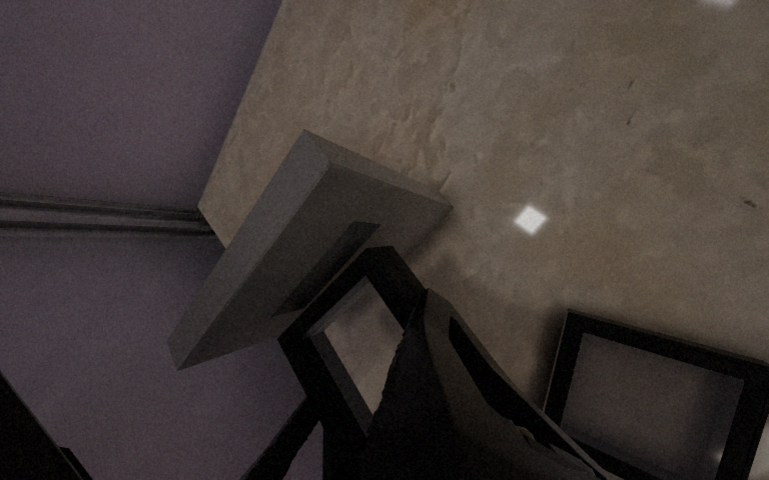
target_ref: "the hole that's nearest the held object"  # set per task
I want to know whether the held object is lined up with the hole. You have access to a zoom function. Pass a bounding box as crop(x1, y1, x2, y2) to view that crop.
crop(180, 190, 430, 440)
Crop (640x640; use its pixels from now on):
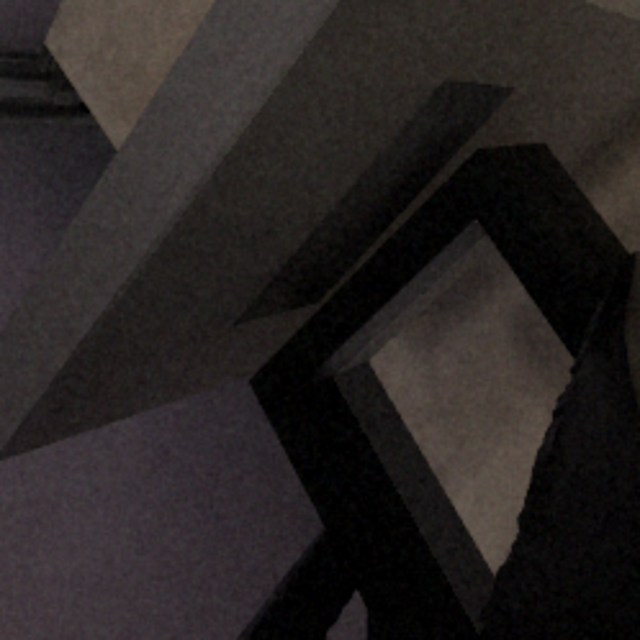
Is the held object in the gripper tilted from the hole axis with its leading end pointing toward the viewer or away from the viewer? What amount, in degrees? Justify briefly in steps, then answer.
If it were straight, the held object would be seen about 72° from end-on
It's seen about 75° from end-on
Its rear end leans 75 - 72 = 3° away from the viewer, so its leading end points toward the viewer
=> 3 deg toward
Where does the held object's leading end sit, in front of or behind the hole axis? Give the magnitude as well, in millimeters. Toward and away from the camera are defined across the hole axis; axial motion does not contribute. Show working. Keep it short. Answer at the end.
Leading end at (390, 264), hole at (370, 210)
Gap along the axis ≈ 12.3 mm
Pushed straight in, it lands at (357, 211)
Its miss has a component of 5.3 px toward the viewer
Scale that way ≈ 1.98 px/mm
Offset = 5.3 / 1.98 = 2.7 mm
=> 2.7 mm in front
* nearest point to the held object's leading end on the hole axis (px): (402, 261)
